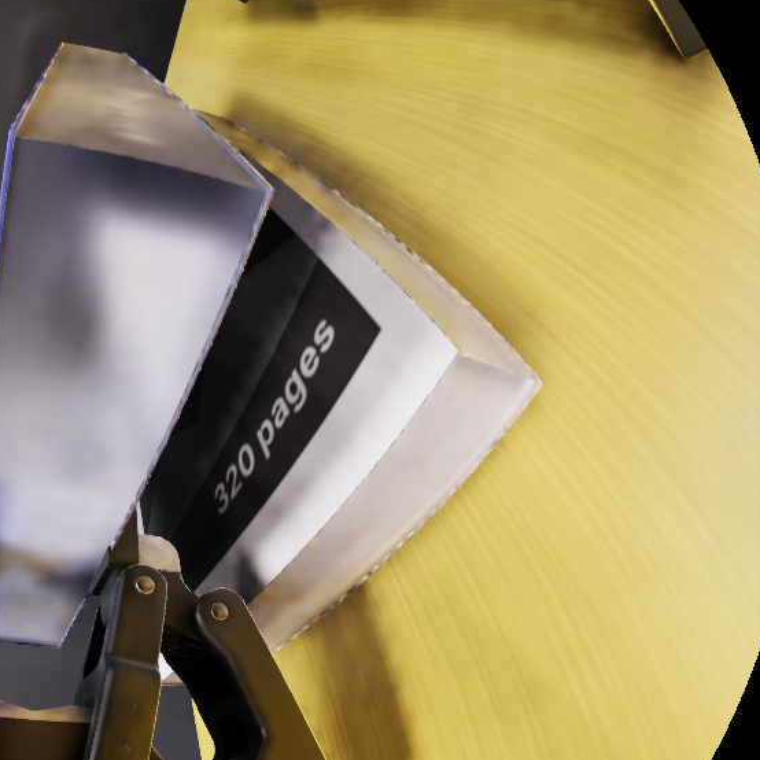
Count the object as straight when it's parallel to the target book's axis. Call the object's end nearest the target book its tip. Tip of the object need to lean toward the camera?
No
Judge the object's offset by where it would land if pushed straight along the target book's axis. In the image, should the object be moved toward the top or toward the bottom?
Bottom
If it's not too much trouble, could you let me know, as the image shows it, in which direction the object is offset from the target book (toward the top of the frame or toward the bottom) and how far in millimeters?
Toward the top of the frame, 15 mm
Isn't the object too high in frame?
Yes
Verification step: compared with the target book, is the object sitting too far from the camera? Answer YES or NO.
NO
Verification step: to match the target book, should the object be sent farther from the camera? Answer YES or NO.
YES
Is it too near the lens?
Yes
